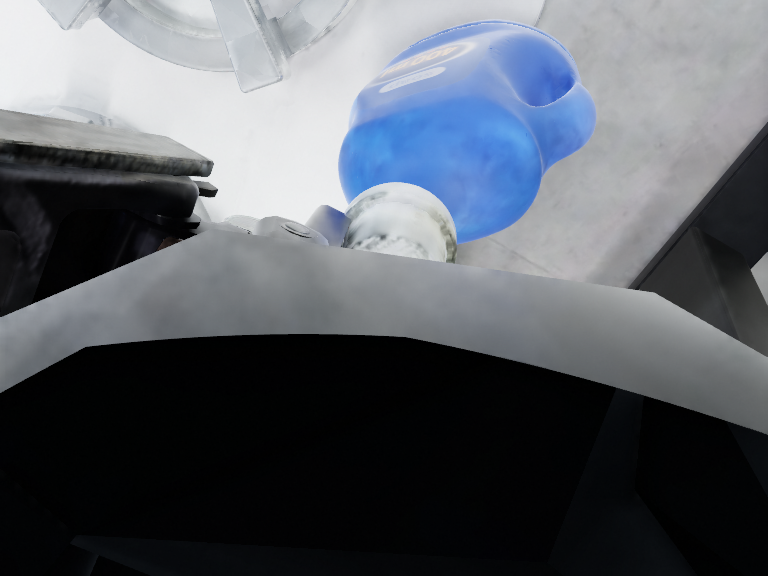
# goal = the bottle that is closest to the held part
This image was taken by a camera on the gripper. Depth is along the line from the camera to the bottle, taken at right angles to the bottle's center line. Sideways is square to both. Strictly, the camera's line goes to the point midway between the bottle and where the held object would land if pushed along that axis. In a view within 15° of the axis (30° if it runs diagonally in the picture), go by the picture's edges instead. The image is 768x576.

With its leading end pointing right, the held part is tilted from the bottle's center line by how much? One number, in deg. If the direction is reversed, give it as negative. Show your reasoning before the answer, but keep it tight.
Leading end at (397, 239)
10 mm back along its center line: (393, 256)
If it were straight, that would be at (387, 259)
The difference has a component of 4.6 px right
At about 4.93 px/mm, that's 4.6 / 4.93 = 0.9 mm
Its back end leans asin(0.9 / 10) = 5° that way, so its leading end points left
Final answer: -5

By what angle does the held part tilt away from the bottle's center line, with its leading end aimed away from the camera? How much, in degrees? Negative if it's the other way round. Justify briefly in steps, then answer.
If it were straight, the held part would be seen about 28° from end-on
It's seen about 20° from end-on
Its back end leans 28 - 20 = 8° closer to the camera, so its leading end points farther from the camera
Final answer: 8
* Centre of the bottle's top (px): (433, 199)
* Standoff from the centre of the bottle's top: 25.1 mm
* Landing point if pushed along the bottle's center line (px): (418, 195)
